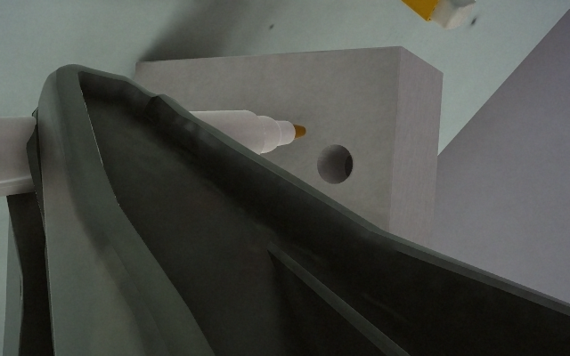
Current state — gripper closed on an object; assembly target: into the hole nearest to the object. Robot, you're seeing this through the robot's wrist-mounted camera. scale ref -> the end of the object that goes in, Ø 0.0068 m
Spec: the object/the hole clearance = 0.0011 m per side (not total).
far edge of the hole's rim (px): [317, 161]
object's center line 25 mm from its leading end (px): [215, 138]
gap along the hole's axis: 16.8 mm
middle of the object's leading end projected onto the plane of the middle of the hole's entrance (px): [339, 138]
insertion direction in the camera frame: [0.52, 0.03, 0.85]
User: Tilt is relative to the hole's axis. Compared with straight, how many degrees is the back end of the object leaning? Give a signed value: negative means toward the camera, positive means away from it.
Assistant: +5°
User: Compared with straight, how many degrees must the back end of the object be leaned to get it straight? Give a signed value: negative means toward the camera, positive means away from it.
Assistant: -5°
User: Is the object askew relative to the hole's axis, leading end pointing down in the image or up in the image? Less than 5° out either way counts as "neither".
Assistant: up
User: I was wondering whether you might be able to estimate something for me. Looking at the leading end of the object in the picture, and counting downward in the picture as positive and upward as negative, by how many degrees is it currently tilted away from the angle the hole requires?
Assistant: -9°
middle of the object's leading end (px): [302, 131]
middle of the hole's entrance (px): [334, 164]
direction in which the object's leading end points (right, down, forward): [0.60, -0.11, 0.79]
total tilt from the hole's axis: 10°
